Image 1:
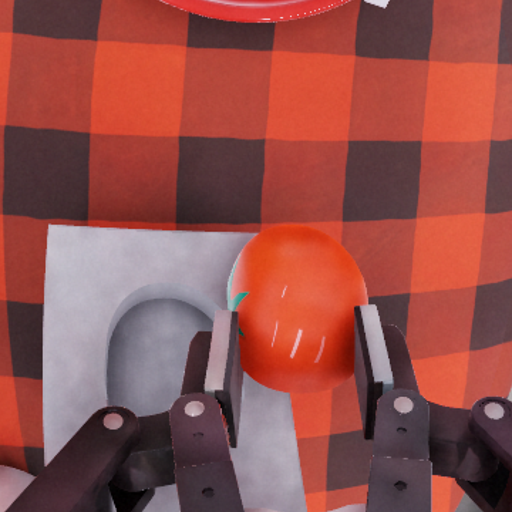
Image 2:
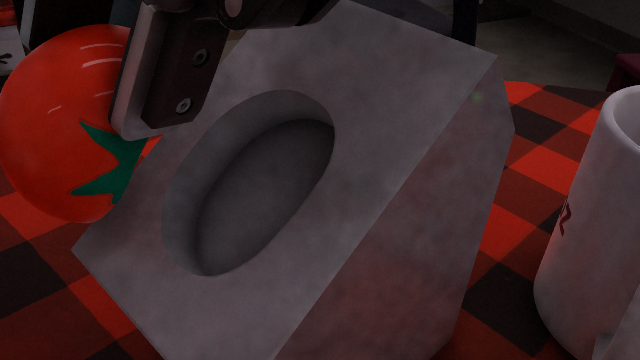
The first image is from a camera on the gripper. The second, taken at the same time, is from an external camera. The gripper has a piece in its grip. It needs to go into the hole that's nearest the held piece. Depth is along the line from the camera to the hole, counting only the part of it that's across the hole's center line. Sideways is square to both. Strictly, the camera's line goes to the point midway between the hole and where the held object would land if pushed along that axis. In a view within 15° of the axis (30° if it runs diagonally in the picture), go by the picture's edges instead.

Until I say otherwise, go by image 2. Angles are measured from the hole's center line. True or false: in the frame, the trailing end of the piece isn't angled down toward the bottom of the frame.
False
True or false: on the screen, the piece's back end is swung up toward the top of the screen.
False
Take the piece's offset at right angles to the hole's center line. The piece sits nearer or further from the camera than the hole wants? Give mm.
Further, 38.3 mm.
